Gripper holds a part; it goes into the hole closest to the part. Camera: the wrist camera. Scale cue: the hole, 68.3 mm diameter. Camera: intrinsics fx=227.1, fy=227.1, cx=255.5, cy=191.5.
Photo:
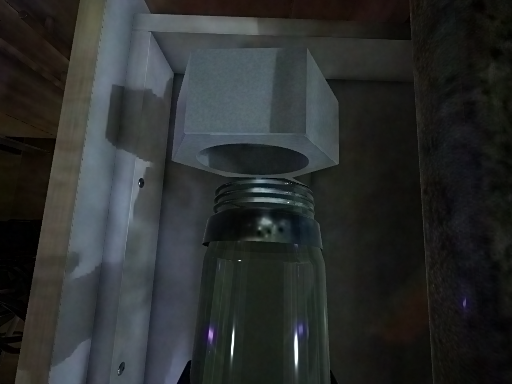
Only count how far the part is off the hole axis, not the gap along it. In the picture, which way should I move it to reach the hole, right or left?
left
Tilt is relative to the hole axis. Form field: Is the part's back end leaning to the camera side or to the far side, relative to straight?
The back end leans 10.7° to the camera side.
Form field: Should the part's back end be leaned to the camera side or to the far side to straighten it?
The back end should be leaned 10.7° to the far side.
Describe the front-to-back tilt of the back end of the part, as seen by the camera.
Leaning toward the camera
